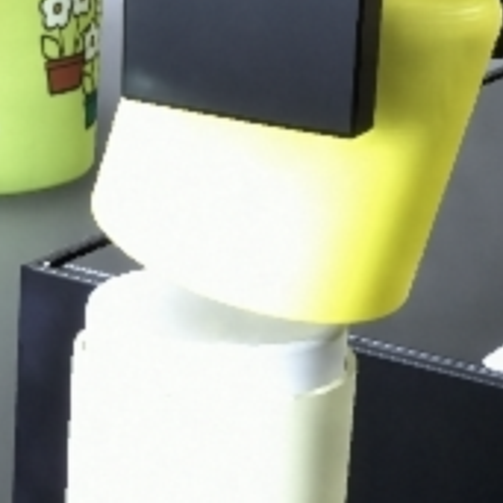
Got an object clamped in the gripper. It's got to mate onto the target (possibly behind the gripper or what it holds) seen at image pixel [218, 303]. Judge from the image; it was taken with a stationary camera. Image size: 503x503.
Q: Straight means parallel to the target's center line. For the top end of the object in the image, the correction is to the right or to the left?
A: left
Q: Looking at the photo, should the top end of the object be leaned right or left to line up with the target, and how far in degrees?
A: Left, 13°
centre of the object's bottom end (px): [250, 243]
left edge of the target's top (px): [86, 294]
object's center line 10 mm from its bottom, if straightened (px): [257, 140]
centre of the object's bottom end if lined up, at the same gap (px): [222, 239]
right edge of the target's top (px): [350, 312]
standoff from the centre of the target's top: 6.3 mm
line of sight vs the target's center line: 71°
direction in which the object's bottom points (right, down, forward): [-0.25, 0.87, 0.41]
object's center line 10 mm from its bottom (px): [281, 147]
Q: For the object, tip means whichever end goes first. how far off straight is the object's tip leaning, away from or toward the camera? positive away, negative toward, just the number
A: +5°
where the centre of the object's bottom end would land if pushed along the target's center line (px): [245, 307]
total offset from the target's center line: 2.7 mm
